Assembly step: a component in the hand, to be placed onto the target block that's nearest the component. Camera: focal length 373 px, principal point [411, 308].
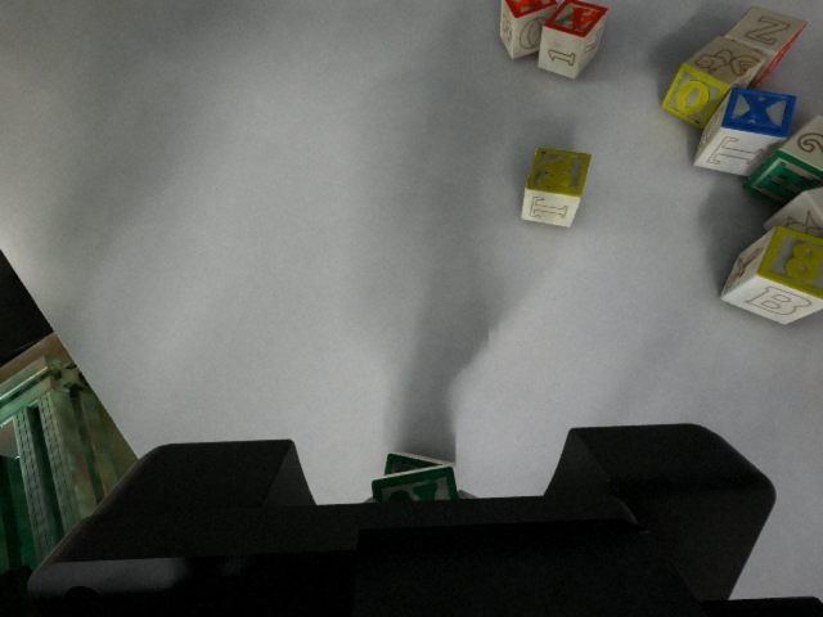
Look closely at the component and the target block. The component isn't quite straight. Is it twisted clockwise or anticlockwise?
anticlockwise
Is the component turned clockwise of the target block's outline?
No.
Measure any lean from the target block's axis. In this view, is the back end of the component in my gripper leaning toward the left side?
No
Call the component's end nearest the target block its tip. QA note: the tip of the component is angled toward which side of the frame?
Left
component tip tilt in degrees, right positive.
-10.9
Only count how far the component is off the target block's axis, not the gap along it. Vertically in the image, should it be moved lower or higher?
Higher
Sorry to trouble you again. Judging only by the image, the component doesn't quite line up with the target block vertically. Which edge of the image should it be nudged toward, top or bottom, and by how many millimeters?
Top, 4.5 mm
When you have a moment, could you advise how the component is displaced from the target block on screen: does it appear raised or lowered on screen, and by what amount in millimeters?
Lowered, 4.5 mm
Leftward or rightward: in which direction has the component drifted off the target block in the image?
Rightward
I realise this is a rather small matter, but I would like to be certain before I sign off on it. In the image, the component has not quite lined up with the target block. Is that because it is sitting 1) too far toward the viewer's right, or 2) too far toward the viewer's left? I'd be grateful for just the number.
1
